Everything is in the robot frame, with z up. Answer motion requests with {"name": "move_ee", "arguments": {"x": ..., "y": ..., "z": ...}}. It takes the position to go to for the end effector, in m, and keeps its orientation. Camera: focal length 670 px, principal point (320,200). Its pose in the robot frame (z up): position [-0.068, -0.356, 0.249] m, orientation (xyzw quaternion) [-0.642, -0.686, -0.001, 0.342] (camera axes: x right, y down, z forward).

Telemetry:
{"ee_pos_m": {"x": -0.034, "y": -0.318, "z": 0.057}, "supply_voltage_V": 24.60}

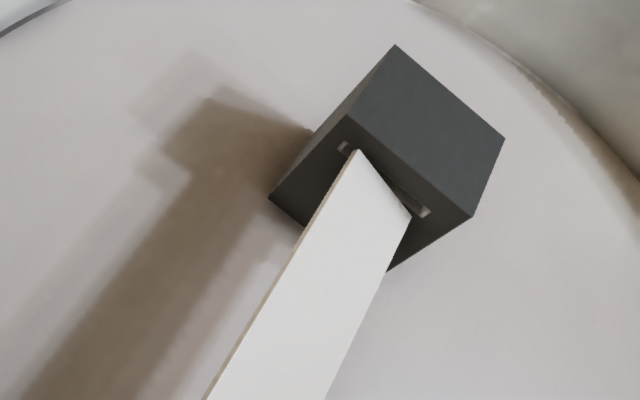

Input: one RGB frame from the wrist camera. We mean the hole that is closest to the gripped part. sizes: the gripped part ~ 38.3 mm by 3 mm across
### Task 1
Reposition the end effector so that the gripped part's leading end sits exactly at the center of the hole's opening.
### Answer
{"name": "move_ee", "arguments": {"x": -0.035, "y": -0.318, "z": 0.057}}

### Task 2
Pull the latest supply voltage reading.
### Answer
24.60 V

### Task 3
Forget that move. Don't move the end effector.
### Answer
{"name": "move_ee", "arguments": {"x": -0.034, "y": -0.318, "z": 0.057}}
